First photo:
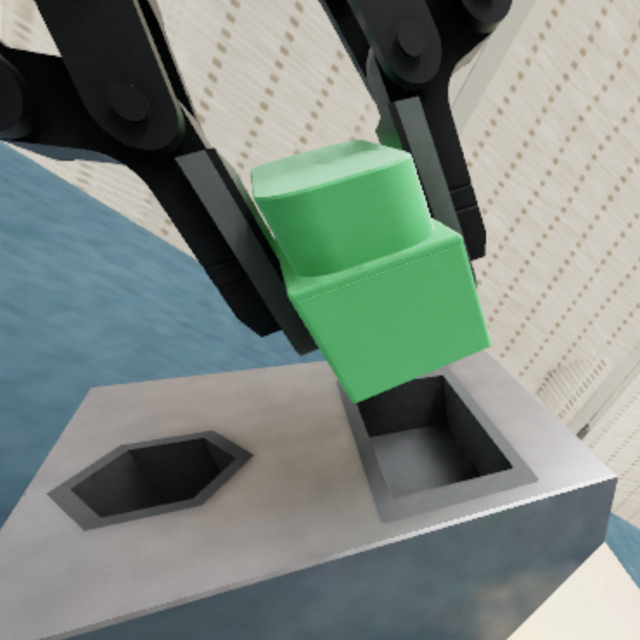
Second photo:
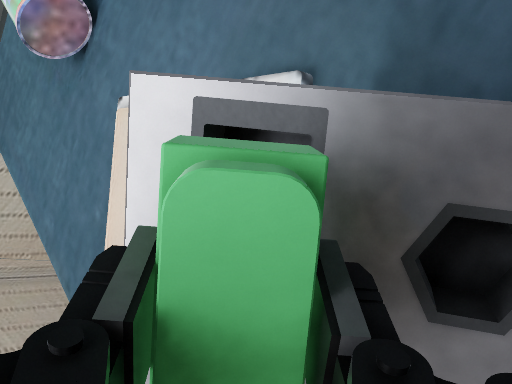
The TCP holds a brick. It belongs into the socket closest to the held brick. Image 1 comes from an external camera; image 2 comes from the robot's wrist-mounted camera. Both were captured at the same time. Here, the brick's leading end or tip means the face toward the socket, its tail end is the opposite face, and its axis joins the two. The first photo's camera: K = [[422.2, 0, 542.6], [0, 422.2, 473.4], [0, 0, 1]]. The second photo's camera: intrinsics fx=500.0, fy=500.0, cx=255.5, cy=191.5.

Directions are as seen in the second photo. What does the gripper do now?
Swing the brick's tail end 16 degrees left, pivoting on its leading end. Shift the brick 5.2 mm left. Then slide it straight in.
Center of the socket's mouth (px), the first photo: x=423, y=423
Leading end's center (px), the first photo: x=390, y=323
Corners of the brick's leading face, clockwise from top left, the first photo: x=316, y=306, x=414, y=271, x=493, y=345, x=352, y=405
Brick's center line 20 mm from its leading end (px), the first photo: x=354, y=241
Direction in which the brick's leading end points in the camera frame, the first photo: [0.16, 0.68, 0.71]
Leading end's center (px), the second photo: x=234, y=270
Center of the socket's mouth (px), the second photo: x=247, y=234
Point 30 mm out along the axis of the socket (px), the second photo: x=216, y=265
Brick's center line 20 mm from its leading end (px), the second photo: x=233, y=302
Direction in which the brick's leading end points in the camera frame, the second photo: [-0.03, -0.18, 0.98]
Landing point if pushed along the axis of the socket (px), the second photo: x=264, y=236
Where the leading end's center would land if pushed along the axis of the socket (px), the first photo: x=406, y=426
